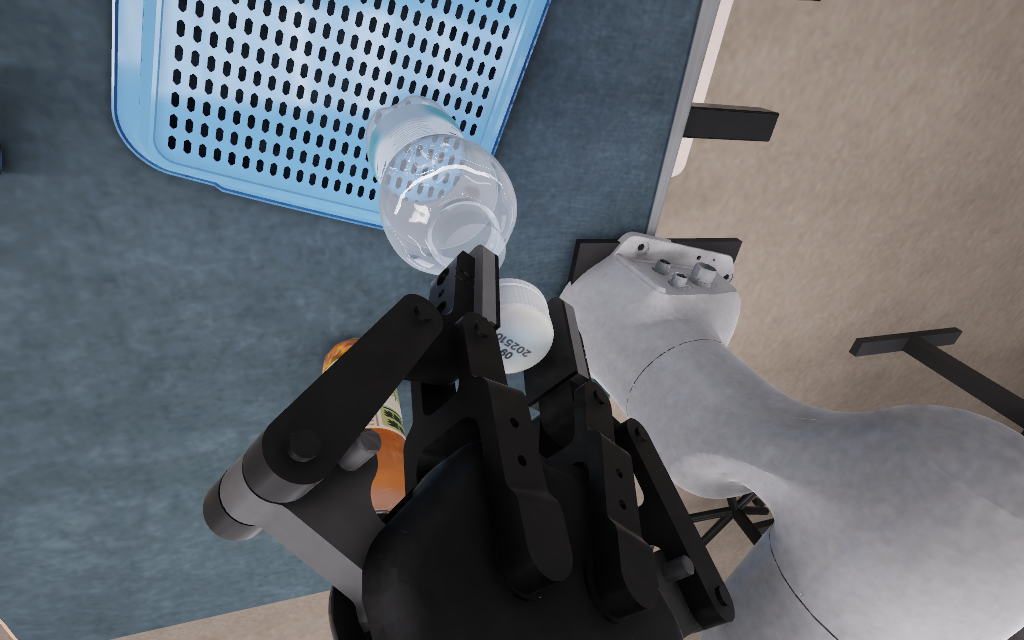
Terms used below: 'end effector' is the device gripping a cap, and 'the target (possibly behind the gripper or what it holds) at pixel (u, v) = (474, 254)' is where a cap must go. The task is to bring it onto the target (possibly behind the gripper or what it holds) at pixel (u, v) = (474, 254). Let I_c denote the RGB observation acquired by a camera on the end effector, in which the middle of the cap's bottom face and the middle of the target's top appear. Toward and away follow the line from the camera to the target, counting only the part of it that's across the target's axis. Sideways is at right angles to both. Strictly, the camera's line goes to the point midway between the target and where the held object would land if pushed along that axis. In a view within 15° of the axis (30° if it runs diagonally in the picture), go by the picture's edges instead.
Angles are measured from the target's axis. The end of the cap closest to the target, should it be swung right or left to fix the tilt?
It should be swung left.
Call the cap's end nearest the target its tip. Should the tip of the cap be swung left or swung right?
It should be swung left.
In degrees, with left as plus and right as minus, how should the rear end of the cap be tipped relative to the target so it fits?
-9°
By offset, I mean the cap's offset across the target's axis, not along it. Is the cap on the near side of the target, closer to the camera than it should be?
No
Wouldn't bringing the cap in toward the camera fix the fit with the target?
Yes
